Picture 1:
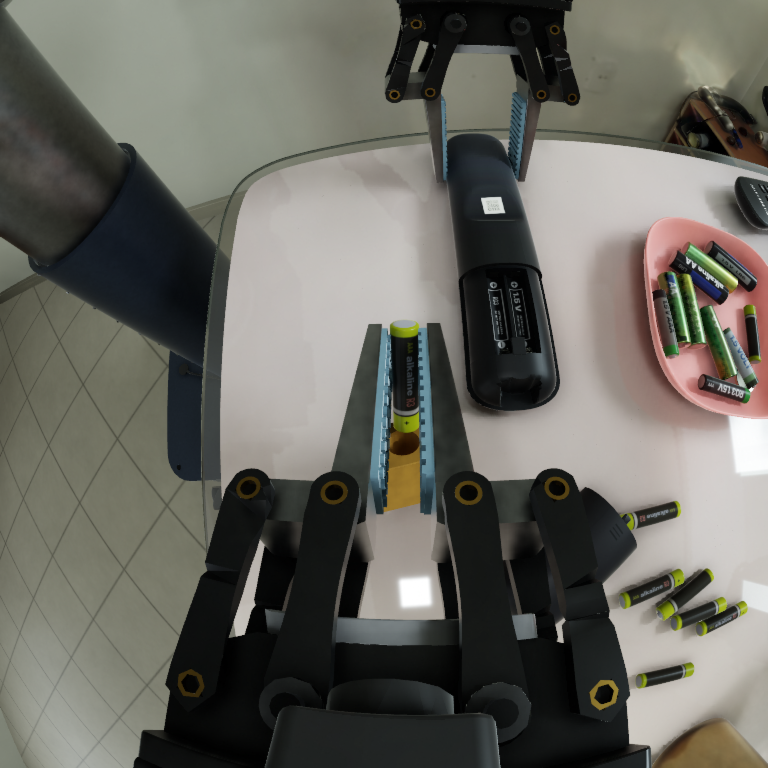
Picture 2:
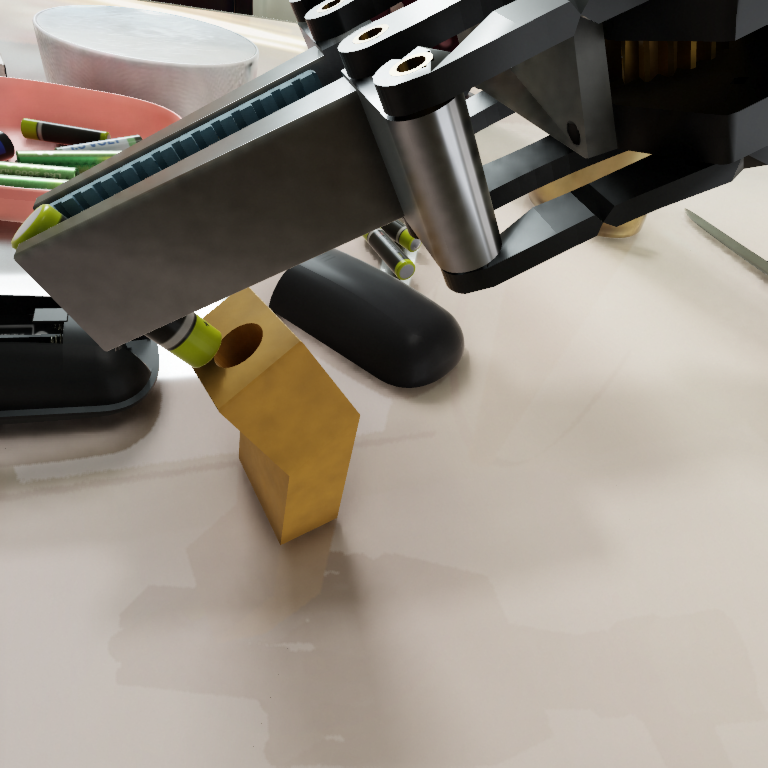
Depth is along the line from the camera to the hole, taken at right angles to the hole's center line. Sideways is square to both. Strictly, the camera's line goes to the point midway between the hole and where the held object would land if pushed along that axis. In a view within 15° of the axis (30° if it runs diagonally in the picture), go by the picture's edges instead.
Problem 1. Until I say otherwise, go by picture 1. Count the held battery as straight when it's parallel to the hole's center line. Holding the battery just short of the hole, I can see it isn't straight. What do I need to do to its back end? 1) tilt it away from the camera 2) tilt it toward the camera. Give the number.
2

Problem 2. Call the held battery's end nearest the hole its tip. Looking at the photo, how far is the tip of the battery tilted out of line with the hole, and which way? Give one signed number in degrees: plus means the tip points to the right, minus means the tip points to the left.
-2°

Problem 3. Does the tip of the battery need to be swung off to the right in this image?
Yes.

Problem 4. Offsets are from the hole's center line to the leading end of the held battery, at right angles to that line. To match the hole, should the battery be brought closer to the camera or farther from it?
Closer

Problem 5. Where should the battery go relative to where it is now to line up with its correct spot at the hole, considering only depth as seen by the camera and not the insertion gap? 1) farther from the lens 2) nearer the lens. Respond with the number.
2

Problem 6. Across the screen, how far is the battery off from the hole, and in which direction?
2 mm to the right

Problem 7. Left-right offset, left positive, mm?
-2 mm

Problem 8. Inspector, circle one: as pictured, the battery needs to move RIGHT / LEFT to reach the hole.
Left
